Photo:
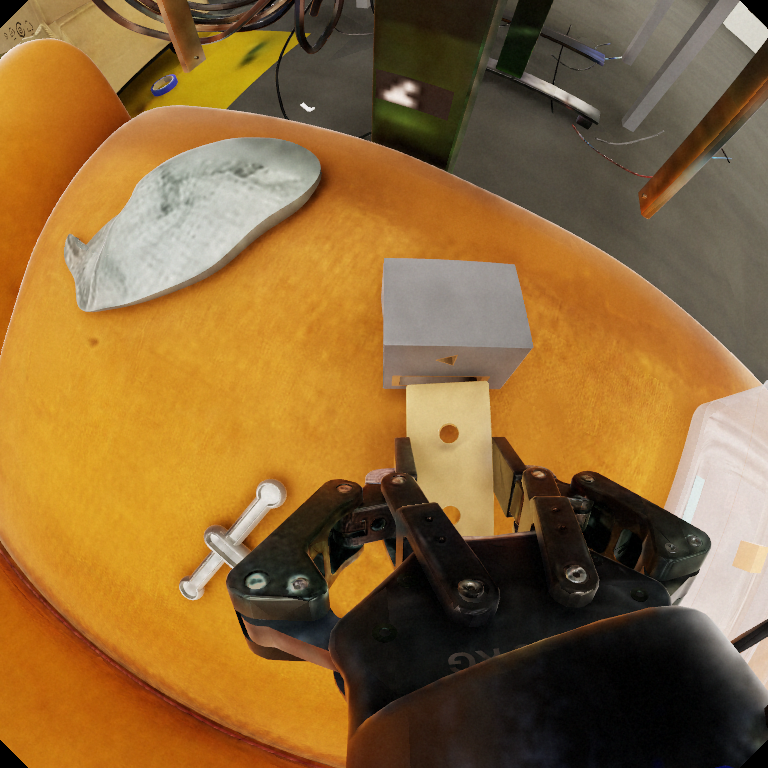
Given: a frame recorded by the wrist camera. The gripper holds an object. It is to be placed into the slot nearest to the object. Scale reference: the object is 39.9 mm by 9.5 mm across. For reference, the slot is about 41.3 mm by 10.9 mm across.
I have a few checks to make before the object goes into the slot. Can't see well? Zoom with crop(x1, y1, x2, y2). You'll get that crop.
crop(340, 360, 580, 600)
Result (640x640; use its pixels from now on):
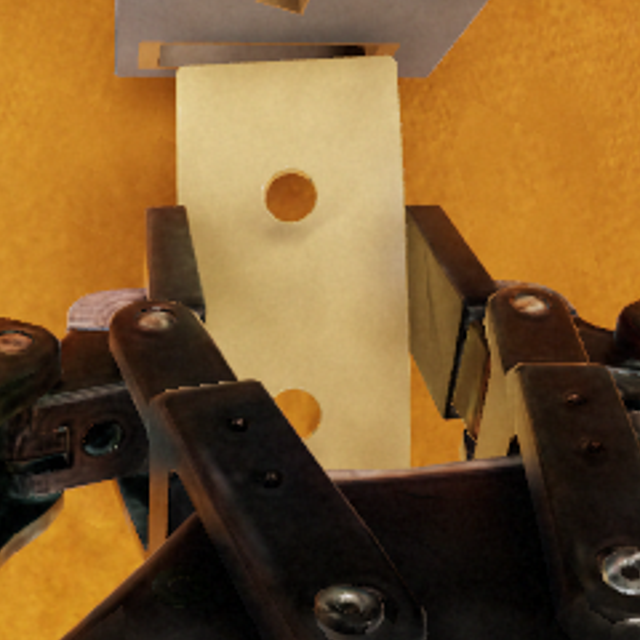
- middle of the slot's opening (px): (267,56)
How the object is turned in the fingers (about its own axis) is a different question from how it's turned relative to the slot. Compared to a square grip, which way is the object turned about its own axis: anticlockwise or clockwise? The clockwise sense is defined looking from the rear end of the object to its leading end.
anticlockwise
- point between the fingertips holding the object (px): (287,258)
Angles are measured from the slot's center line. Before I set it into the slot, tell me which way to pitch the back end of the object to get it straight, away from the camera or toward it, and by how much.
Toward the camera by 6°
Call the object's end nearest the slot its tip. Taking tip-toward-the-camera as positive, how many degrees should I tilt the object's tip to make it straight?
-6 degrees
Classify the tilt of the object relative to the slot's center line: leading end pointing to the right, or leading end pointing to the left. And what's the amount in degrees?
1° right
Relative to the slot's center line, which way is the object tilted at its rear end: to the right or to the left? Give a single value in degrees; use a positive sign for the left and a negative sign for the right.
+1
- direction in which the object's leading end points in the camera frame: [0.01, -0.96, 0.27]
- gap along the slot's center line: 3.6 mm
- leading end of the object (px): (286,67)
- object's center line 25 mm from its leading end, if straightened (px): (294,199)
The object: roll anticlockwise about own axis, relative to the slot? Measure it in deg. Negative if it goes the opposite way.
+12
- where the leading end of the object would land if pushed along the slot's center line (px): (285,49)
